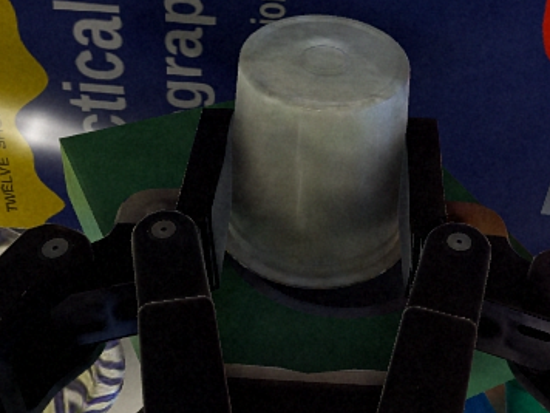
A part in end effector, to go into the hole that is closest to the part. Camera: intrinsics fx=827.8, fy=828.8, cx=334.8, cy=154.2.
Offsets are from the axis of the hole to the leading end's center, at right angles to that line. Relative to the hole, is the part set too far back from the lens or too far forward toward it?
Too far back from the lens, 4.0 mm.
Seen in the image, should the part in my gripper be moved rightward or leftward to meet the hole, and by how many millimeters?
Rightward, 6.5 mm
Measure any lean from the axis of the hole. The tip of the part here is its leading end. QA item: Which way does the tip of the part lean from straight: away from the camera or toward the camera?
The tip leans 3° away from the camera.
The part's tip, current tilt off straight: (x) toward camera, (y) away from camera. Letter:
y
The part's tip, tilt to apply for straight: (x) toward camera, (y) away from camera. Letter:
x
